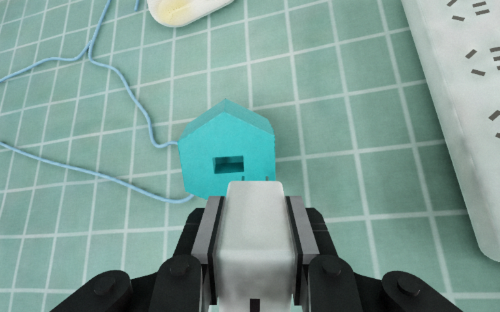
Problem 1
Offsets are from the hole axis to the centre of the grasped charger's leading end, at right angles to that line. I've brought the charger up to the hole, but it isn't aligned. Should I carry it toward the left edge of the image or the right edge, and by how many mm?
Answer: The left edge, 14.8 mm
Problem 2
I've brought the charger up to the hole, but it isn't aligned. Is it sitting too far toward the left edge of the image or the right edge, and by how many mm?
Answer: The right edge, 14.8 mm
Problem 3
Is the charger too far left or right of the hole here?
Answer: right
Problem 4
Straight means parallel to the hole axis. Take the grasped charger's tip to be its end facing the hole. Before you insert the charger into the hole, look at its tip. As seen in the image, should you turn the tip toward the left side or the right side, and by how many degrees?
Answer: The left side, 4 degrees
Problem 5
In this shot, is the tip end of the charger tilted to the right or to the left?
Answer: It's tilted to the right.
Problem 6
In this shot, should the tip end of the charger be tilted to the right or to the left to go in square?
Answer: It should be tilted to the left.
